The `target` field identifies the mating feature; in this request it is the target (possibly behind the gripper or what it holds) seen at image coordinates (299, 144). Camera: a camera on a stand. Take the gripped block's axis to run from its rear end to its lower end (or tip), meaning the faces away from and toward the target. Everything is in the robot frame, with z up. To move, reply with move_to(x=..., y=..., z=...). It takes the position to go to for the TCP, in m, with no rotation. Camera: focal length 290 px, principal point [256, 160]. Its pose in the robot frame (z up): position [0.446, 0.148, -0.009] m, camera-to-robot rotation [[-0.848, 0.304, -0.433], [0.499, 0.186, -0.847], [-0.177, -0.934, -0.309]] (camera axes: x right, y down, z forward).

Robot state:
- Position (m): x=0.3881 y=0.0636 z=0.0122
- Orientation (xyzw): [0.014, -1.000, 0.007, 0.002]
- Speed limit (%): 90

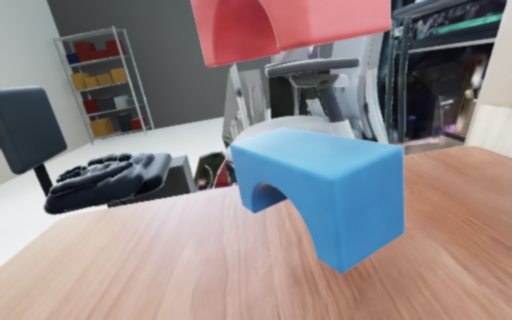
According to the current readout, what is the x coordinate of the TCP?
0.3881 m
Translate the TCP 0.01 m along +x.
move_to(x=0.3981, y=0.0636, z=0.0122)
